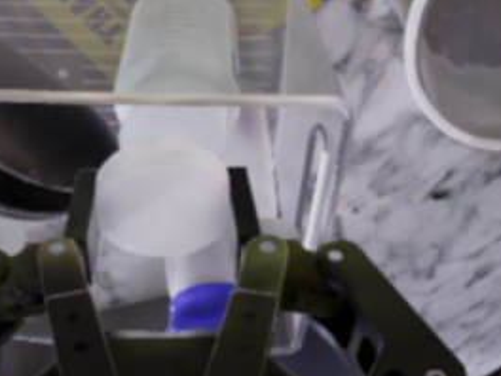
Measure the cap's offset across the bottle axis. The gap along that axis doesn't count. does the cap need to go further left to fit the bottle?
no

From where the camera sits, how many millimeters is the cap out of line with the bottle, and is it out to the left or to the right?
1.9 mm, to the left

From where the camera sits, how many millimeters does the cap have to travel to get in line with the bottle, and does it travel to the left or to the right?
1.9 mm, to the right

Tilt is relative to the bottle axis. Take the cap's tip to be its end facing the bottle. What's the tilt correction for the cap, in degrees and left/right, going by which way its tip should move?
5° right
